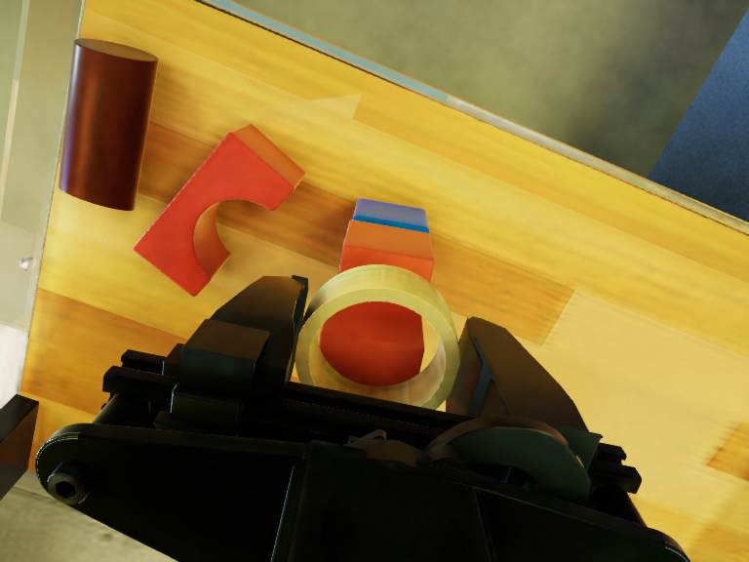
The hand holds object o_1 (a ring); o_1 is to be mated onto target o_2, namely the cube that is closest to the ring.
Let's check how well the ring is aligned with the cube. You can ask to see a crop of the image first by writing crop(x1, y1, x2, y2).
crop(140, 90, 560, 510)
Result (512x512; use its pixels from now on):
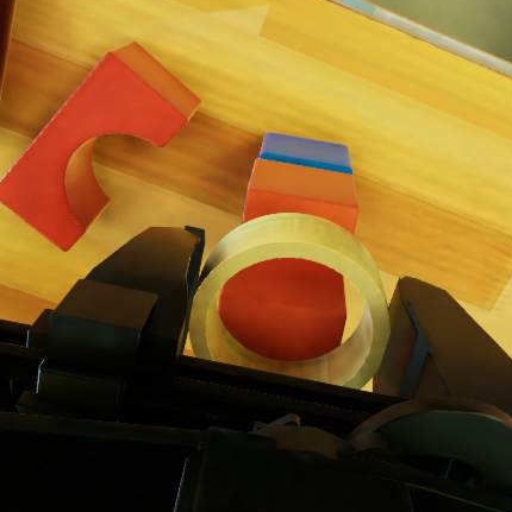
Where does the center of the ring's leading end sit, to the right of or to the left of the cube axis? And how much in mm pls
Right, 3 mm
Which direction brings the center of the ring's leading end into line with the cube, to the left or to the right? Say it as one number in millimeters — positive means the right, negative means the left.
-3
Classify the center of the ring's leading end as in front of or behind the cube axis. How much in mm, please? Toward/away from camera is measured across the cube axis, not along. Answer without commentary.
In front, 17 mm
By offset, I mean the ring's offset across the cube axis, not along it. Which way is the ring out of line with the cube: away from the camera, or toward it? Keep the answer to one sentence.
It is out of line toward the camera.
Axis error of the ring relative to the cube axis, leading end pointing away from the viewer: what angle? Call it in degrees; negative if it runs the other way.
-1
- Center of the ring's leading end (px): (290, 297)
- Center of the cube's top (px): (274, 360)
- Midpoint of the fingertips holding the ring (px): (289, 302)
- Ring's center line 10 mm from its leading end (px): (289, 320)
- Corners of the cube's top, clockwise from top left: (219, 295), (349, 315), (325, 419), (205, 402)
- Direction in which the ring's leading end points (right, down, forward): [0.03, -0.39, 0.92]
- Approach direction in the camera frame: [0.03, -0.38, 0.92]
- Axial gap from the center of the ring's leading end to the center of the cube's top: 1 mm
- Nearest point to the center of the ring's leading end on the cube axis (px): (274, 361)
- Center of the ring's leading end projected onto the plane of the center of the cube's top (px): (290, 296)
